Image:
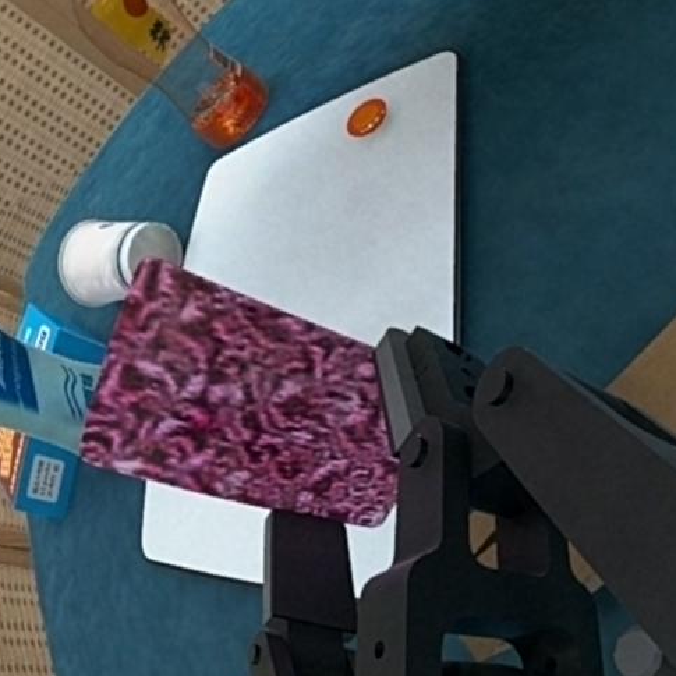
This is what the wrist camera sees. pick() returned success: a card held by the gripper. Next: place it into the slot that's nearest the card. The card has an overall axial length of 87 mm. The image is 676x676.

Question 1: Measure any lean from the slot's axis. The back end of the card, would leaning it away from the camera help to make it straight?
No

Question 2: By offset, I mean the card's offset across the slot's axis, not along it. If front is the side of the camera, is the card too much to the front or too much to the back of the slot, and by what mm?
Too much to the back, 27.9 mm.

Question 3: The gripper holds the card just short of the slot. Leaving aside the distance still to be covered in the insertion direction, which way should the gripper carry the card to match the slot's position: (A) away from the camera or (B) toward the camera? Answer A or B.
B

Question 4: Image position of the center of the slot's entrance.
[539, 494]

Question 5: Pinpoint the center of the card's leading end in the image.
[428, 462]

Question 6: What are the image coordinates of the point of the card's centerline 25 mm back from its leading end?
[348, 442]

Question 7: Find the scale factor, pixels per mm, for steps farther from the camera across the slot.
3.5

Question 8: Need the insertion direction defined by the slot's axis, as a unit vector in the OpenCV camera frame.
[0.45, 0.36, 0.82]

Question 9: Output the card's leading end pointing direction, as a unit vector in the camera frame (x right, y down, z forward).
[0.75, 0.35, 0.57]

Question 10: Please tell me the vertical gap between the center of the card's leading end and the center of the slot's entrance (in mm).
14.0

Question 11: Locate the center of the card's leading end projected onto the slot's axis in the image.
[520, 491]

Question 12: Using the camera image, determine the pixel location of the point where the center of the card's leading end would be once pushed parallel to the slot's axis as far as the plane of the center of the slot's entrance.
[452, 468]

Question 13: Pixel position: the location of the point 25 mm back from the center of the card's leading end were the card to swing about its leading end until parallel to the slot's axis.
[374, 448]

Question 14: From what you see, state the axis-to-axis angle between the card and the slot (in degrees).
23
